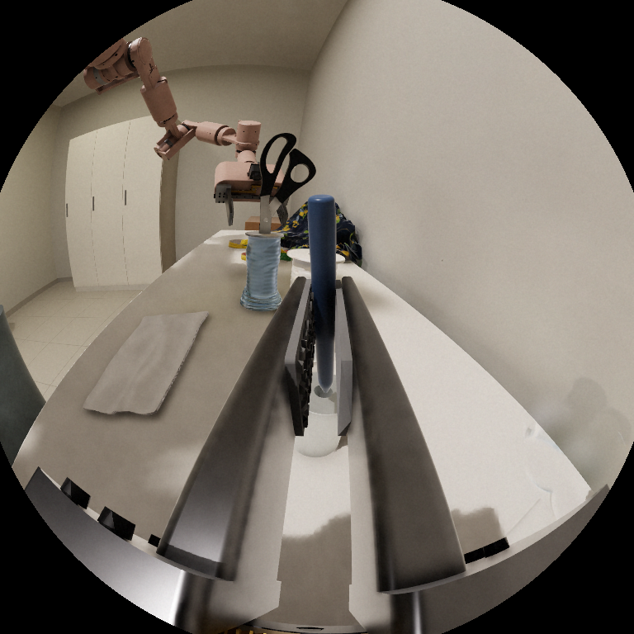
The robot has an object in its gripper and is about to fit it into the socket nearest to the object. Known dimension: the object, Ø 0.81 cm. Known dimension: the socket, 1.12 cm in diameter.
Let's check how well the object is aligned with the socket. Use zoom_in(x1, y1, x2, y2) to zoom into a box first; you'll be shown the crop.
zoom_in(260, 340, 370, 450)
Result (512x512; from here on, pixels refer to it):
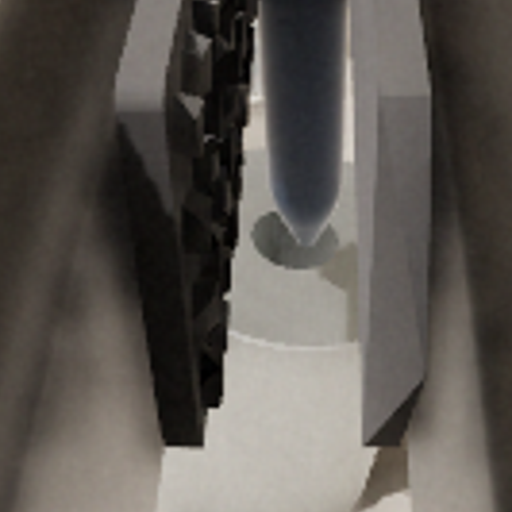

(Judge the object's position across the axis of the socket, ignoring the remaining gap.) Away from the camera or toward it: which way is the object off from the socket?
toward

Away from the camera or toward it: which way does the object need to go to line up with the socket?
away

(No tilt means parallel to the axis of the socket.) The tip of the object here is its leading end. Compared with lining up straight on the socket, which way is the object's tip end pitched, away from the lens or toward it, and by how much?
Away from the lens, 16°

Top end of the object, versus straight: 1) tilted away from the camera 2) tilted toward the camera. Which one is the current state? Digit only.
2

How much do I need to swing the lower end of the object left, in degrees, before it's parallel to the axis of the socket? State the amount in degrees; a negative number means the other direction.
6

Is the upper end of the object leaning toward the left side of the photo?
Yes

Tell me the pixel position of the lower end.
x=306, y=244

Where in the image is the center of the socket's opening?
x=295, y=238

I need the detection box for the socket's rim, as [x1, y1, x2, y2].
[251, 208, 338, 269]

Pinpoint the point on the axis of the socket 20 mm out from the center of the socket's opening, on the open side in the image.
x=318, y=117

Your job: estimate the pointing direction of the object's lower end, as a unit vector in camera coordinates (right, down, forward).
[0.04, 0.75, 0.66]

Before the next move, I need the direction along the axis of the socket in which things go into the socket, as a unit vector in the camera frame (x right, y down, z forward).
[-0.12, 0.89, 0.44]

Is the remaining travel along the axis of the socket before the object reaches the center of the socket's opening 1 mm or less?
No

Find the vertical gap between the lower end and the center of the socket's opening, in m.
0.0073 m

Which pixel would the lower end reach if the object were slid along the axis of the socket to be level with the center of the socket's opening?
x=297, y=285

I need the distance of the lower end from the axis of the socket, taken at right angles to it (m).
0.0085 m
